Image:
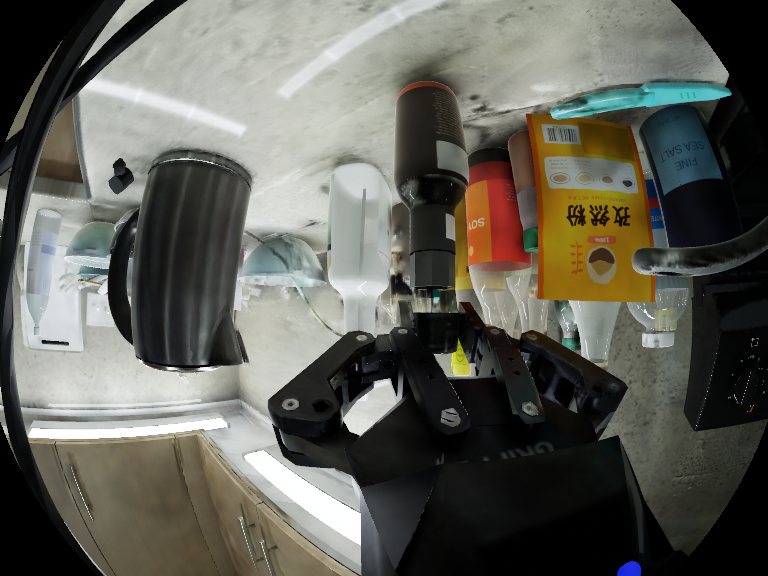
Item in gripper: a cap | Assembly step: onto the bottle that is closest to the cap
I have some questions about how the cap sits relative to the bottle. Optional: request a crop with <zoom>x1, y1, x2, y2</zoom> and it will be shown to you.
<zoom>380, 240, 500, 360</zoom>
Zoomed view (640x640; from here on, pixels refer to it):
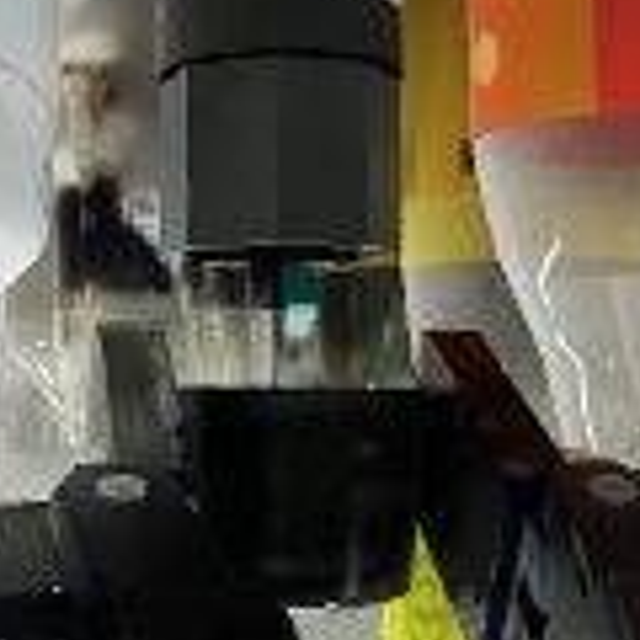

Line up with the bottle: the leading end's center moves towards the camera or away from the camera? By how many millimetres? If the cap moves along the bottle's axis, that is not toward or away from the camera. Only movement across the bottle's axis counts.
Can't tell exactly from this view: somewhere between 21 mm towards and 7 mm away. I'd look again from closer, or from another side.

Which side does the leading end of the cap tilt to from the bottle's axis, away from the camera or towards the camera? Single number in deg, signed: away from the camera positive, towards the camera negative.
-1
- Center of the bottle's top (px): (281, 255)
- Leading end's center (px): (279, 385)
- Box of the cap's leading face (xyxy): [138, 383, 420, 387]
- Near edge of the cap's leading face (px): (279, 387)
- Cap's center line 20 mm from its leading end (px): (276, 555)
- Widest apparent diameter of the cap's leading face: 282 px
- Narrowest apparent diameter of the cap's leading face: 5 px
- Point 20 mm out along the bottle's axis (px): (281, 426)
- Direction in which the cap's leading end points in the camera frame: [0.01, -1.00, 0.07]

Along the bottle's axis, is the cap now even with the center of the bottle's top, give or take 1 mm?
No
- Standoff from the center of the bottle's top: 15 mm
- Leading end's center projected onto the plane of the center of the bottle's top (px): (279, 255)
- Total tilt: 1°
